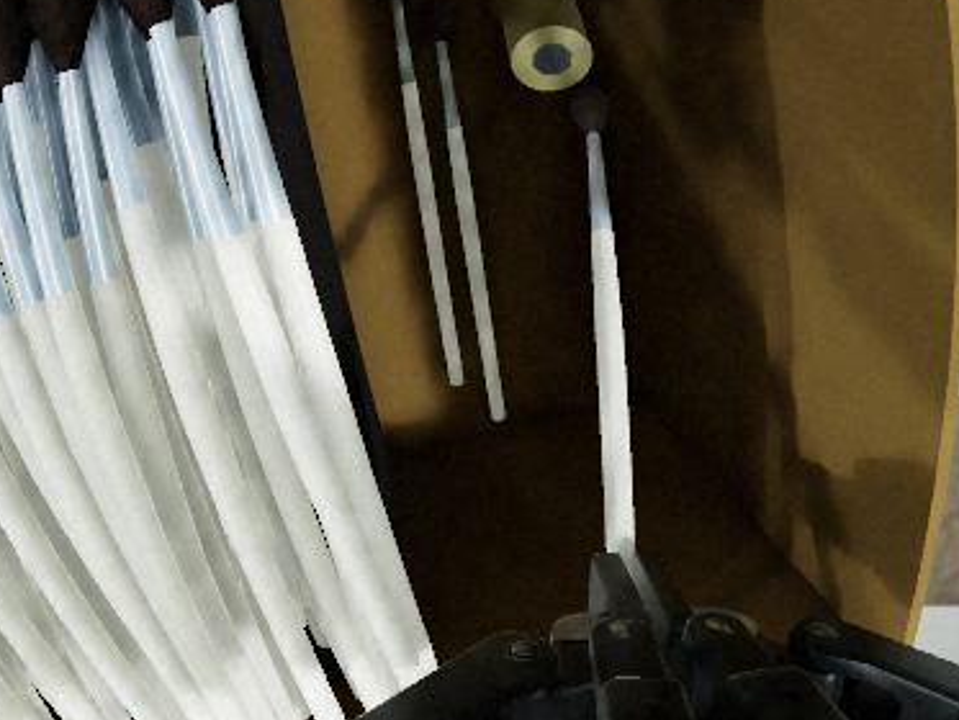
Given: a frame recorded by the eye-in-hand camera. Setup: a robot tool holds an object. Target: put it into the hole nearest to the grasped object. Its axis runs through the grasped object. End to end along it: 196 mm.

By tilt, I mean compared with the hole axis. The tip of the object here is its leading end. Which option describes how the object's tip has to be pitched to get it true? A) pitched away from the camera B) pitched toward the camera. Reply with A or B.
A
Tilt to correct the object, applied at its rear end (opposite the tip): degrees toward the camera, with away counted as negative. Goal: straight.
8°
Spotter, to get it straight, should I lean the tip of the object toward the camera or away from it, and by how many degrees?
Away from the camera, 8°
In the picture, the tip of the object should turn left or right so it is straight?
left
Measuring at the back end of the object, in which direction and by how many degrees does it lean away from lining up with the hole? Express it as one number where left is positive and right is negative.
+7°
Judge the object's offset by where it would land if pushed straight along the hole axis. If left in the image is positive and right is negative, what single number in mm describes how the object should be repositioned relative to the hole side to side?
+8.9 mm
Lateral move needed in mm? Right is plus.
-8.9 mm
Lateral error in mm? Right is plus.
8.9 mm
